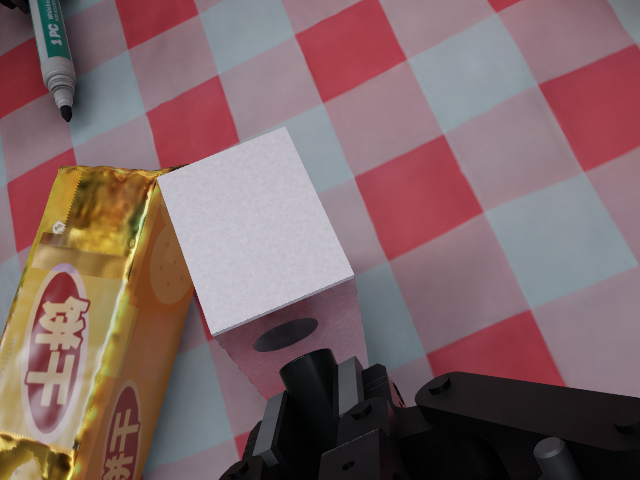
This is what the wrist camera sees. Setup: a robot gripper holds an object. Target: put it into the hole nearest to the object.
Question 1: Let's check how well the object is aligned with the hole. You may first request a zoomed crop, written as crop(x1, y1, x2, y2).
crop(230, 290, 400, 460)
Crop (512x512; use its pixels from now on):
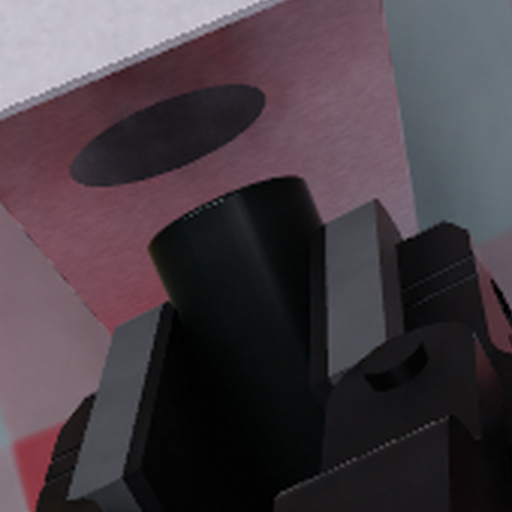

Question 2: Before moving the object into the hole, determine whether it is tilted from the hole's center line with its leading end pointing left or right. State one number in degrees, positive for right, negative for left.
-1

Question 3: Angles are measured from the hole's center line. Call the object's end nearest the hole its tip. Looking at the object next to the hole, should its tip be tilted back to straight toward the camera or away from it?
Its tip should be tilted back away from the camera.

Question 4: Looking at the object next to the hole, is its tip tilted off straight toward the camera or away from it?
Its tip is tilted off toward the camera.

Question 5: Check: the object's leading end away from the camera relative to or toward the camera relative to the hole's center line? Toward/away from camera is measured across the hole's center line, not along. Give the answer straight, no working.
away
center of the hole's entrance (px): (168, 136)
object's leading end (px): (225, 212)
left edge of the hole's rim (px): (71, 177)
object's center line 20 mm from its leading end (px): (312, 414)
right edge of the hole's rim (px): (265, 96)
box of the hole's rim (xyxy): [70, 84, 265, 186]

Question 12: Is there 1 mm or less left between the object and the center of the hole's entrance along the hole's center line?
no
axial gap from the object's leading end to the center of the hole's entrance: 6 mm
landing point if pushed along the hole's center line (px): (202, 153)
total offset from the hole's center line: 9 mm
